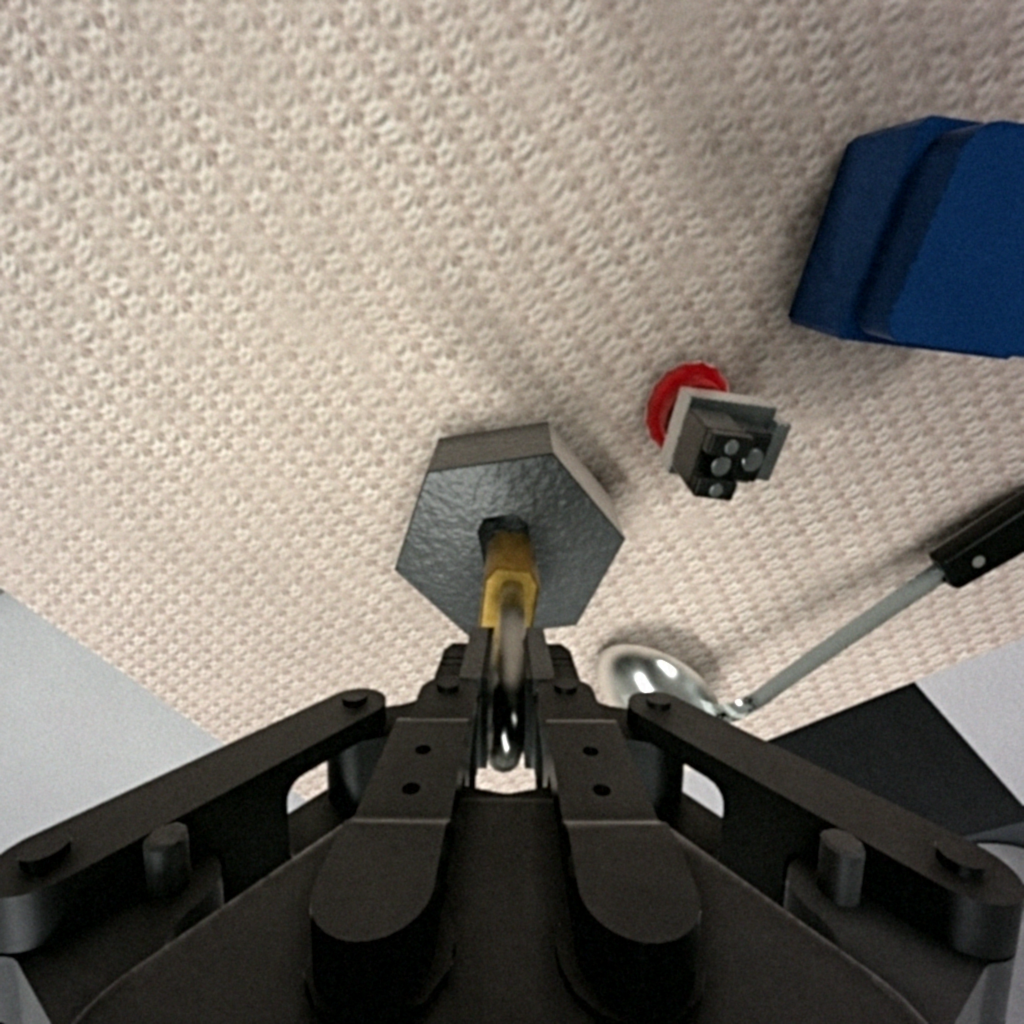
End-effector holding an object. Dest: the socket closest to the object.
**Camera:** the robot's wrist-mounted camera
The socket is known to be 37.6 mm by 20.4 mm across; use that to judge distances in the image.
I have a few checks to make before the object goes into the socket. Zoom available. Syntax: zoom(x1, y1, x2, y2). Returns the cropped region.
zoom(290, 490, 770, 970)
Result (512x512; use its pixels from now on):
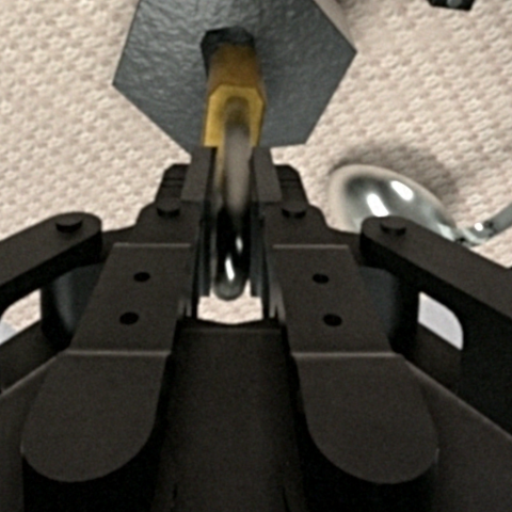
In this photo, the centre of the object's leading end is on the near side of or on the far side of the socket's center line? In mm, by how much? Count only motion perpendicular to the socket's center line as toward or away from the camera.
Far side, 3.0 mm
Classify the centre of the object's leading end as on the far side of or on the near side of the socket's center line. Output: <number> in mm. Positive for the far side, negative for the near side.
3.0
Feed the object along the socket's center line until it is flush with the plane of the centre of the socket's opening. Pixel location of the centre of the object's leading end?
[232, 76]
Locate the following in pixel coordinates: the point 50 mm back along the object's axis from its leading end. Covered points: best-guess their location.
[232, 169]
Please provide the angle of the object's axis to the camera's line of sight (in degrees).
27°
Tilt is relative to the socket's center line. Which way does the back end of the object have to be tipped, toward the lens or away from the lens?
Away from the lens
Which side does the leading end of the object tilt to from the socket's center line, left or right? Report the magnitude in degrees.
Left, 1°
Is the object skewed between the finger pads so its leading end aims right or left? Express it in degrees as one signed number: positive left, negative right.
0
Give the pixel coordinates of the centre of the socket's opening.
[232, 69]
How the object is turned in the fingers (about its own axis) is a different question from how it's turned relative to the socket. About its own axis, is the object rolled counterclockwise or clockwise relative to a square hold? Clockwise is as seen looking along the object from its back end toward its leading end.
Clockwise
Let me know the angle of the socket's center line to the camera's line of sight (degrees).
33°
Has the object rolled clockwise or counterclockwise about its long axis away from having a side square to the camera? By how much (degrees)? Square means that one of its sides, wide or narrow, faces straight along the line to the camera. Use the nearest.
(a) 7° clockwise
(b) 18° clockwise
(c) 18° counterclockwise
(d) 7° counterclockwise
a
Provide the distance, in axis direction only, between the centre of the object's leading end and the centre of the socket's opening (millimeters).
8.1 mm
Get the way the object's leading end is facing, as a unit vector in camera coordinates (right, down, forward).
[-0.01, -0.35, 0.94]
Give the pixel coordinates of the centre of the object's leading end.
[232, 88]
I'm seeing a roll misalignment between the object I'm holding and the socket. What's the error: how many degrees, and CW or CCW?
17° CW
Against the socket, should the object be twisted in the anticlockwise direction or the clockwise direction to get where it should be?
anticlockwise
